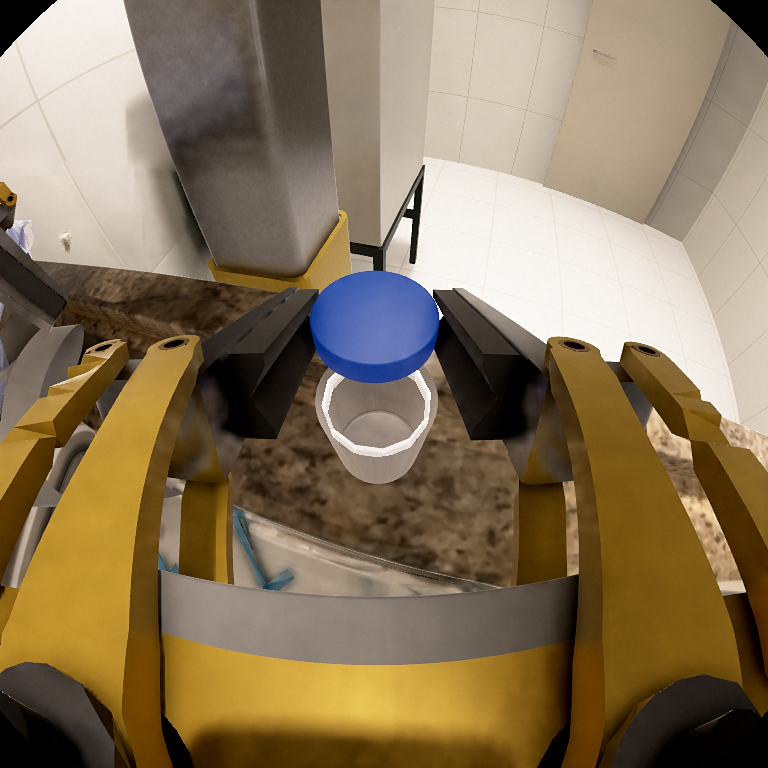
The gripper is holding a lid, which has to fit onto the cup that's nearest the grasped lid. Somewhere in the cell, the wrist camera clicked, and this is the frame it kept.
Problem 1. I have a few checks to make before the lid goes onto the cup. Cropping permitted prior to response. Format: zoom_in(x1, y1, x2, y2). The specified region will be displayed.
zoom_in(180, 220, 460, 500)
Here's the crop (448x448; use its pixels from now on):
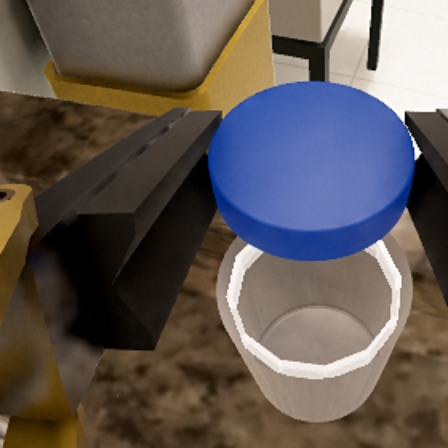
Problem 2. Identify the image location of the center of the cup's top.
(314, 286)
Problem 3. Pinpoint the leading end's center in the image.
(311, 177)
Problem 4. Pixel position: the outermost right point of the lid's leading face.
(409, 175)
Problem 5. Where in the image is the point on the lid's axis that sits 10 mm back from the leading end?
(311, 147)
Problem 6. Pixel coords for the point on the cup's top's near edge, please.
(317, 371)
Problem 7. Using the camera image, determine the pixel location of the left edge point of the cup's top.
(227, 289)
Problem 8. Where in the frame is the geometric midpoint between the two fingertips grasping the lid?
(313, 149)
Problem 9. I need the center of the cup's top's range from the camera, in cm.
12.4 cm
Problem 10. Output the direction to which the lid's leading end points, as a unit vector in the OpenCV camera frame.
[-0.02, 0.52, 0.85]
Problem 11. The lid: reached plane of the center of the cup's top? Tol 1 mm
no
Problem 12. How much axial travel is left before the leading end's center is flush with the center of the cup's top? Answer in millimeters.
9.1 mm
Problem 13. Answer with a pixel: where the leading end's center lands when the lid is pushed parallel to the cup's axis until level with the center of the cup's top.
(312, 199)
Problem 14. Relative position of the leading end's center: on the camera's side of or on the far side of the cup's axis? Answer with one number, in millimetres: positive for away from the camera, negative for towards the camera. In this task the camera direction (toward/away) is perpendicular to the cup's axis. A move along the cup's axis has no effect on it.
23.7
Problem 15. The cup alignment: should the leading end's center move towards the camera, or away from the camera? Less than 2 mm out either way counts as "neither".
towards
